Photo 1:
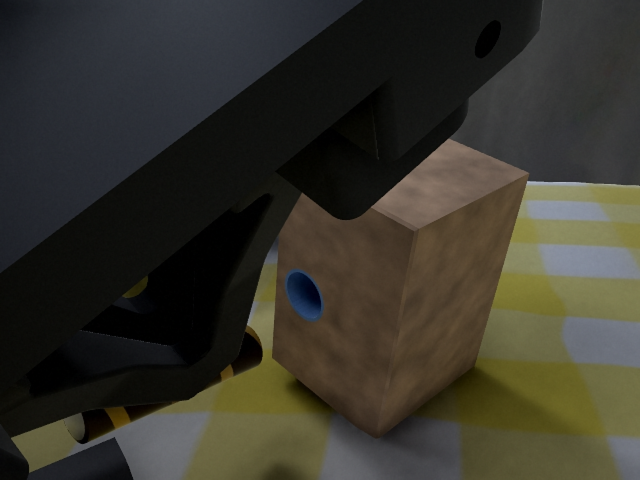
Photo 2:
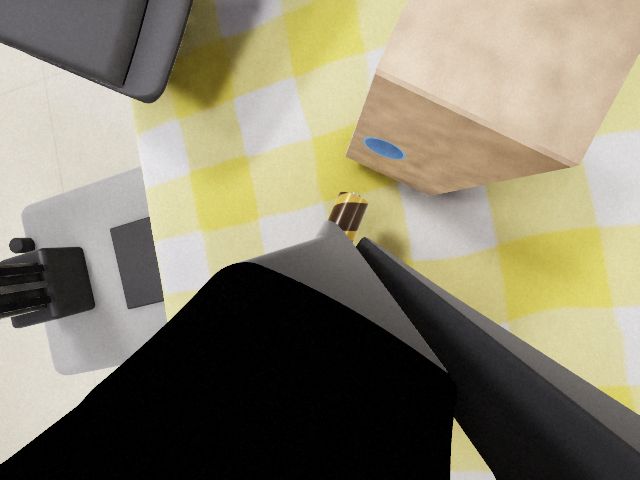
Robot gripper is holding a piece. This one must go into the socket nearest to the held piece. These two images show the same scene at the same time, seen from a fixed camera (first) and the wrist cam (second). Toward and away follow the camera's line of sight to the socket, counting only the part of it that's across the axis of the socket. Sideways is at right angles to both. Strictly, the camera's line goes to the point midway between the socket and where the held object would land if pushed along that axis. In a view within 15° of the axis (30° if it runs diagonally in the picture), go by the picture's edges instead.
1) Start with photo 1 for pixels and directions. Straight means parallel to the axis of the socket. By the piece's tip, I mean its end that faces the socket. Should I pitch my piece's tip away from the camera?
No.

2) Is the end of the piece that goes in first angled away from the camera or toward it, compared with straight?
away

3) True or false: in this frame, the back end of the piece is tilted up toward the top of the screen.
True

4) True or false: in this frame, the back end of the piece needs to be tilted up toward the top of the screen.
False

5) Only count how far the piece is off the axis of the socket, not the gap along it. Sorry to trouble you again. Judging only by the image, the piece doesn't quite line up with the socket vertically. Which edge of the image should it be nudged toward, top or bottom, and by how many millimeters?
Top, 4.4 mm

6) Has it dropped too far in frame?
Yes

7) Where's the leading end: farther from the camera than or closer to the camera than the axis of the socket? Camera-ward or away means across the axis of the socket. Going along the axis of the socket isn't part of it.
farther

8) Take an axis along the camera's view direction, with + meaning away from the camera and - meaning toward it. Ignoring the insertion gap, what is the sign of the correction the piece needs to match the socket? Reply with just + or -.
-
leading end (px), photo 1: (252, 343)
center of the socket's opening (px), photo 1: (303, 295)
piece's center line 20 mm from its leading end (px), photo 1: (181, 373)
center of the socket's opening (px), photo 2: (383, 148)
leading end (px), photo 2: (355, 194)
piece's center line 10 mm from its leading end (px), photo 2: (343, 222)
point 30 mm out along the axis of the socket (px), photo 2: (340, 242)
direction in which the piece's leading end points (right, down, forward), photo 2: [0.38, -0.92, 0.08]
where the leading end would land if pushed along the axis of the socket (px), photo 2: (374, 153)
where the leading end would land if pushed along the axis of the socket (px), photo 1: (297, 319)

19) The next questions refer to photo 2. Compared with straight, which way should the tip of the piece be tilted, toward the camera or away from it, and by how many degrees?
Toward the camera, 9.4°

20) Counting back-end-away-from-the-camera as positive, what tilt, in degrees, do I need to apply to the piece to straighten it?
9.4 degrees
